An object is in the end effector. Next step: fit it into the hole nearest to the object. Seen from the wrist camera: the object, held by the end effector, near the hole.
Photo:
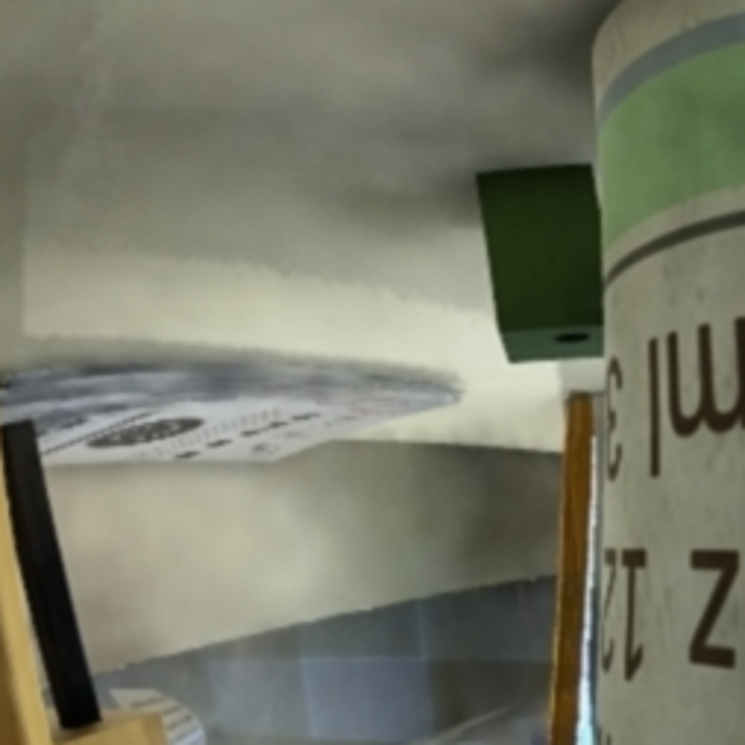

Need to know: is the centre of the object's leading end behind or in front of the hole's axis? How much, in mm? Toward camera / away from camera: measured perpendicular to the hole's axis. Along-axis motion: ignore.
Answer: Unclear from this view: probably between 2.0 mm in front and 8.0 mm behind. I'd look again from closer, or from another side.
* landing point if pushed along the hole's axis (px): (574, 338)
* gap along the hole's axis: 9.9 mm
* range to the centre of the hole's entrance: 15.5 cm
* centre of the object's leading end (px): (580, 390)
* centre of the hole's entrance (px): (571, 338)
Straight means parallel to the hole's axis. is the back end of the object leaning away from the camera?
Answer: no
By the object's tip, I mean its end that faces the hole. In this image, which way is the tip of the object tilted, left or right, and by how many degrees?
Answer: Right, 7.1 degrees
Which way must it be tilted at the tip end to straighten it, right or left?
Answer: left
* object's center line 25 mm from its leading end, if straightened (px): (594, 527)
